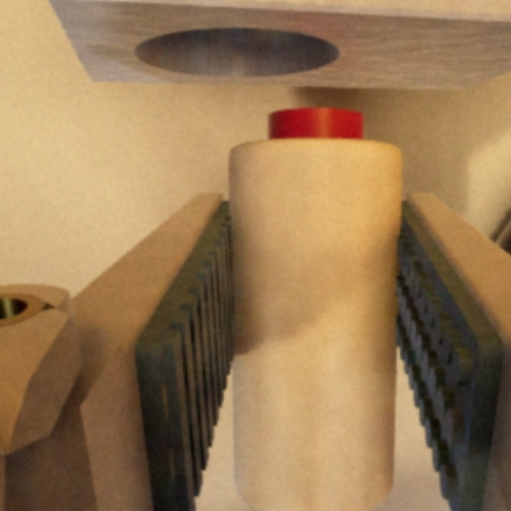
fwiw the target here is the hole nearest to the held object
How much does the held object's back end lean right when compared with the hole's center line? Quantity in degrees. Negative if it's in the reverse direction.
-1
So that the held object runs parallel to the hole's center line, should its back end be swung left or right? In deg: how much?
1° right
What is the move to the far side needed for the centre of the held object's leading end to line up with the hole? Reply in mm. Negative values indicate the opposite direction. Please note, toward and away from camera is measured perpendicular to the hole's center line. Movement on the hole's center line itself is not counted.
-6.5
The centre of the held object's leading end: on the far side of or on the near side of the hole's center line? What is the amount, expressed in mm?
6.5 mm to the far side
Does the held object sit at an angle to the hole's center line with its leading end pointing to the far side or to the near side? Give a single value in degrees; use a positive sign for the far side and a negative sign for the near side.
1
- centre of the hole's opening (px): (238, 56)
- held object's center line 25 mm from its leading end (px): (314, 287)
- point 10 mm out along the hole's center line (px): (242, 135)
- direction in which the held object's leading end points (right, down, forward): [0.00, -0.99, -0.17]
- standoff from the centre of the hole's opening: 6.8 mm
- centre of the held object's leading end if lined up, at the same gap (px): (241, 110)
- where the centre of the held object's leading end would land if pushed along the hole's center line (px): (314, 66)
